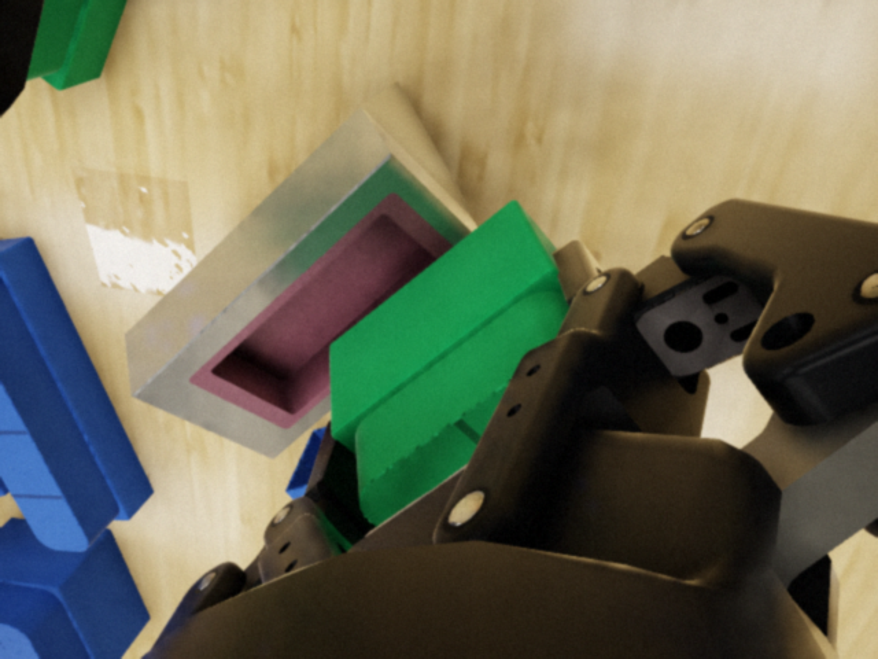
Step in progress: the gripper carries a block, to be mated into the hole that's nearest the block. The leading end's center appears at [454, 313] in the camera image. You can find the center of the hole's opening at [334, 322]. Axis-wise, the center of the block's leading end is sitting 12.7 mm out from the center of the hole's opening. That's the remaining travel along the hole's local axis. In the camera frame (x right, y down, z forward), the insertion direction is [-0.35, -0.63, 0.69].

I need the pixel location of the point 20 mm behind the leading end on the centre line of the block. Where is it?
[467, 354]
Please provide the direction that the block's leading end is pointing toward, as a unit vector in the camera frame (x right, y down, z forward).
[-0.13, -0.52, 0.84]
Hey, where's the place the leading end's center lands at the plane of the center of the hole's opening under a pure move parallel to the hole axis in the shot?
[438, 284]
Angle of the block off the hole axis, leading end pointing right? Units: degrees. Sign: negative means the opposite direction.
8.6
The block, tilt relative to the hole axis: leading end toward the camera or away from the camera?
Away
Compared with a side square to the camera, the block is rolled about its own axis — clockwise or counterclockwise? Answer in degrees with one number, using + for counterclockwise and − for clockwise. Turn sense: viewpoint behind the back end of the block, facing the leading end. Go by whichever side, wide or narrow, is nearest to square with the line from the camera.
24.0
